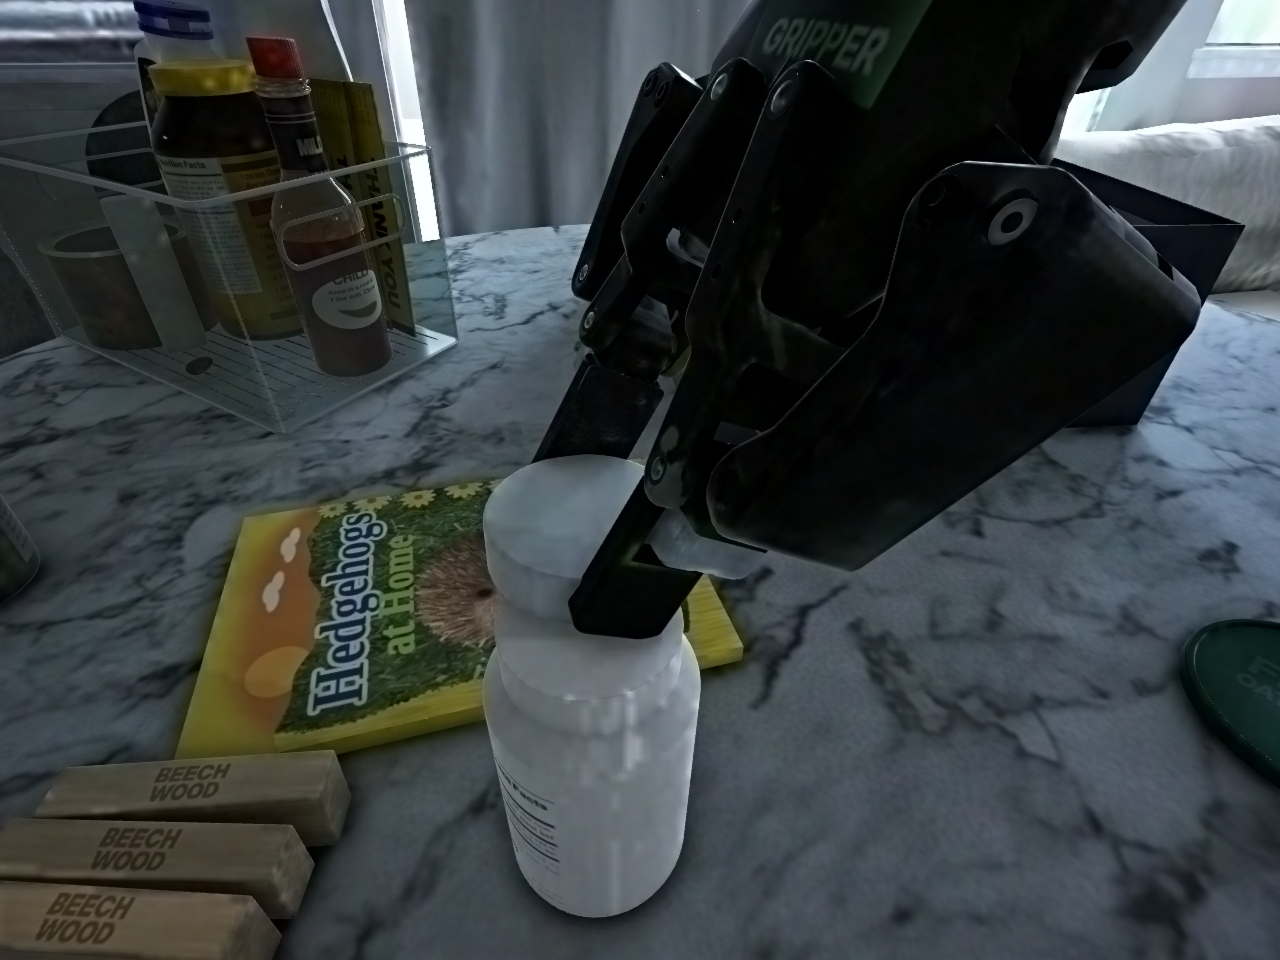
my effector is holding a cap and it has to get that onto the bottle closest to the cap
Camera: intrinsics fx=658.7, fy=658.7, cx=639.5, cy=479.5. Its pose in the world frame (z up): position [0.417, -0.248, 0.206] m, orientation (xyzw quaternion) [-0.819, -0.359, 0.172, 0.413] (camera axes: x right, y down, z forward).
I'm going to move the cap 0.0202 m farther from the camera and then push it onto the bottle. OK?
No. That move goes the wrong way. Swing the cap's back end 2° left, pivoting on its lower end. Shift the cap 0.0202 m closer to the camera. Then guide it straight on.

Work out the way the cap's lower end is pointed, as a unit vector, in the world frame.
[-0.01, -0.04, -1.00]

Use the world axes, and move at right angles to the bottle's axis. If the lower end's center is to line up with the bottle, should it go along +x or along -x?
+x

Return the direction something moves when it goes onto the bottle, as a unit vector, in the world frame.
[0.00, 0.00, -1.00]

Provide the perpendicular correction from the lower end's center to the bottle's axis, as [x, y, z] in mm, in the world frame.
[16.0, -12.3, 0.0]
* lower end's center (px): (586, 551)
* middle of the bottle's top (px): (589, 618)
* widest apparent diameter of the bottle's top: 189 px
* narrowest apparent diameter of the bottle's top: 144 px
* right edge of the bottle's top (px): (683, 613)
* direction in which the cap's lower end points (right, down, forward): [-0.06, 0.81, 0.58]
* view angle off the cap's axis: 48°
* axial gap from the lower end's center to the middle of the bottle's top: 0.0014 m
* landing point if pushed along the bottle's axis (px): (586, 555)
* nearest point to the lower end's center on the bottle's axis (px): (589, 614)
